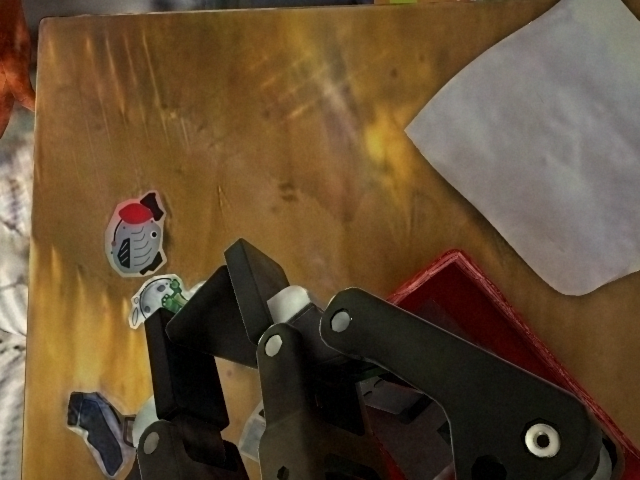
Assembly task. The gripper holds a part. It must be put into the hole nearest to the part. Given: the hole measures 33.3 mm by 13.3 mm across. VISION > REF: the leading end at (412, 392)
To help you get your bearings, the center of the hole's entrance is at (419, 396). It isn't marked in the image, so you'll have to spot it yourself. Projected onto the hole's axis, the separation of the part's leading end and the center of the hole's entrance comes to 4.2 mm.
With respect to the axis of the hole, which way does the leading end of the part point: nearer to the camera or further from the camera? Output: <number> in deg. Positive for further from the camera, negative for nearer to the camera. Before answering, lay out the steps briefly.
If it were straight, the part would be seen about 21° from end-on
It's seen about 24° from end-on
Its rear end leans 24 - 21 = 3° further from the camera, so its leading end points nearer to the camera
Answer: -3
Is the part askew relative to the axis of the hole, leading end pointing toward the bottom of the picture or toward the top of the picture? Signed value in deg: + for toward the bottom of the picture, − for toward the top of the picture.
0
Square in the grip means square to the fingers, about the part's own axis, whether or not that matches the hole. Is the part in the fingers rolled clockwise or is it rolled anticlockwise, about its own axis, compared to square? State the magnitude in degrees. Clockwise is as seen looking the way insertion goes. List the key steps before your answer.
Across its leading end, its midline runs from (394, 410) to (430, 374)
Square in the fingers, that would run from (391, 407) to (433, 377)
So it's rolled about 9° anticlockwise
Answer: 9 degrees anticlockwise
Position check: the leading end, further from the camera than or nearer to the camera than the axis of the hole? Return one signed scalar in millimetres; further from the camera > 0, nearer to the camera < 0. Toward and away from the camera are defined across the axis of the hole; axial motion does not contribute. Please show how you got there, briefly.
Leading end at (412, 392), hole at (419, 396)
Gap along the axis ≈ 4.2 mm
Pushed straight in, it lands at (414, 393)
Its miss has a component of 5.2 px further from the camera
Scale that way ≈ 1.86 px/mm
Offset = 5.2 / 1.86 = 2.8 mm
Answer: 2.8
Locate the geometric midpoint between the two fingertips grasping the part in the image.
(214, 292)
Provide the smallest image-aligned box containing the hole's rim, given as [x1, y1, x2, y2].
[392, 368, 447, 424]
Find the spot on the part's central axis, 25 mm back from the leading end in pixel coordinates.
(392, 384)
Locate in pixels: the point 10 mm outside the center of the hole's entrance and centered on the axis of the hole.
(412, 393)
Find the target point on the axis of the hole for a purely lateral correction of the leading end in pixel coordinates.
(416, 395)
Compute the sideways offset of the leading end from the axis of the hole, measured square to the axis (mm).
2.8
